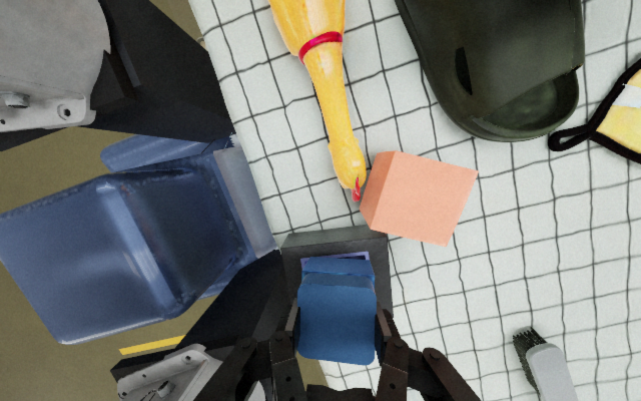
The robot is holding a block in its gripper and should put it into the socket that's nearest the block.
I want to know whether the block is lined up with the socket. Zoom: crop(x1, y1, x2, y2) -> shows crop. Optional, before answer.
crop(260, 240, 410, 390)
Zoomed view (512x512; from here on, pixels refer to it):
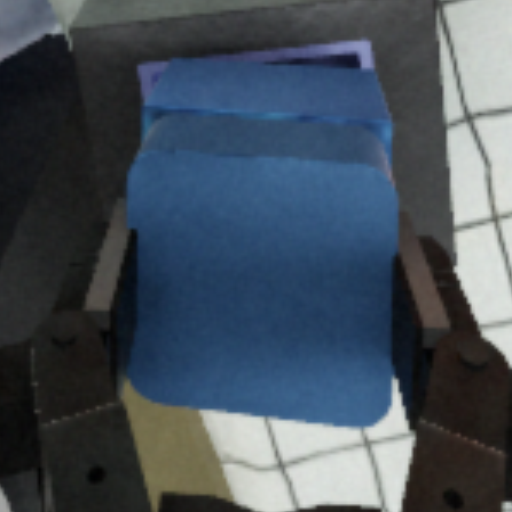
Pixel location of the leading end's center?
[269, 163]
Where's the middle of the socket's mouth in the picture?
[266, 155]
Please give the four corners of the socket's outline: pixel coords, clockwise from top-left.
[150, 73], [359, 51], [378, 234], [181, 251]
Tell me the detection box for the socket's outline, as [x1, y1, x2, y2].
[150, 51, 378, 251]
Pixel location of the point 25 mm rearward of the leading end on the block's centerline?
[264, 207]
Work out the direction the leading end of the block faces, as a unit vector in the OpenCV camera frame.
[0.14, -0.04, 0.99]
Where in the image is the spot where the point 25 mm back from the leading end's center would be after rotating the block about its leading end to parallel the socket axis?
[272, 222]
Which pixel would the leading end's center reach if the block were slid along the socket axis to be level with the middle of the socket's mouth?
[268, 143]
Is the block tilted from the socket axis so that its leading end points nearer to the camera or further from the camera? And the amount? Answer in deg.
10 deg further
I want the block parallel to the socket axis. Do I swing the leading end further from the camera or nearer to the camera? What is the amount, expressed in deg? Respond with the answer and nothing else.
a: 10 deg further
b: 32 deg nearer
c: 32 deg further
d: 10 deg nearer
d
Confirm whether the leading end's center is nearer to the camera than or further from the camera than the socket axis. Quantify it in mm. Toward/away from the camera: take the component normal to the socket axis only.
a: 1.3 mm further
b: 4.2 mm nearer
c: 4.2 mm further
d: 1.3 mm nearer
b
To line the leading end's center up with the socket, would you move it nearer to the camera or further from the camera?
further
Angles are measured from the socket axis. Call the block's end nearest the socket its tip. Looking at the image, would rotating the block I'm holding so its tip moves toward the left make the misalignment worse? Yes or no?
No
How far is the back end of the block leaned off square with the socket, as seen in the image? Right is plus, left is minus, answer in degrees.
-4°
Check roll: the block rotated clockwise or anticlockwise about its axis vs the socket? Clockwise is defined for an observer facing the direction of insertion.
clockwise
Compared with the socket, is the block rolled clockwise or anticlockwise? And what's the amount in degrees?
8 deg clockwise
